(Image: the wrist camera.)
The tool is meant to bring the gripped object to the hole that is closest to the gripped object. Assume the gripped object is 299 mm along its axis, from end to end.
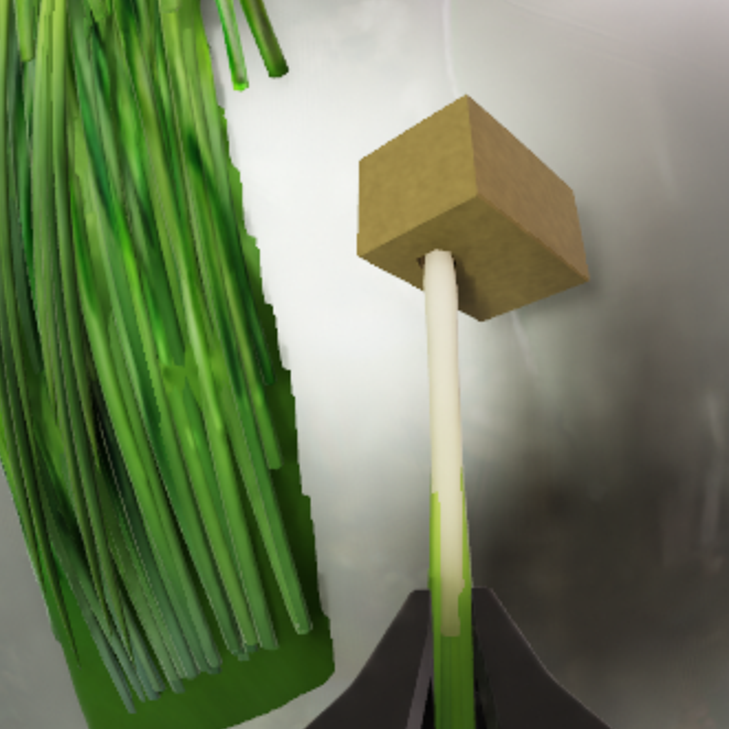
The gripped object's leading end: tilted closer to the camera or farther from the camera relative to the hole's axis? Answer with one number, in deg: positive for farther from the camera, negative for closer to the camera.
1

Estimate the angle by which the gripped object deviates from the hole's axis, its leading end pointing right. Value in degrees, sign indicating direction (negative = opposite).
1

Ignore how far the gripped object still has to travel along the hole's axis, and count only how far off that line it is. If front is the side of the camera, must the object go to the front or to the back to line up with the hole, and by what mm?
To the back, 5.5 mm.

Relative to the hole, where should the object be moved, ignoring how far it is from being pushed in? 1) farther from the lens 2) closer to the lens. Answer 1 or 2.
1

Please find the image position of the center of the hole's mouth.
x=436, y=262

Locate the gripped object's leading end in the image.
x=438, y=252

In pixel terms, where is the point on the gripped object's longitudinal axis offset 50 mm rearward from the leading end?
x=448, y=489

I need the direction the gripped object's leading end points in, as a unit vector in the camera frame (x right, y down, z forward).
[-0.02, -0.93, 0.38]

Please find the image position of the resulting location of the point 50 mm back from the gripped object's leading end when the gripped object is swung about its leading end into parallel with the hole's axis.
x=450, y=489

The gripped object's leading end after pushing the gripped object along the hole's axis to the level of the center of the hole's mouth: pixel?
x=438, y=248
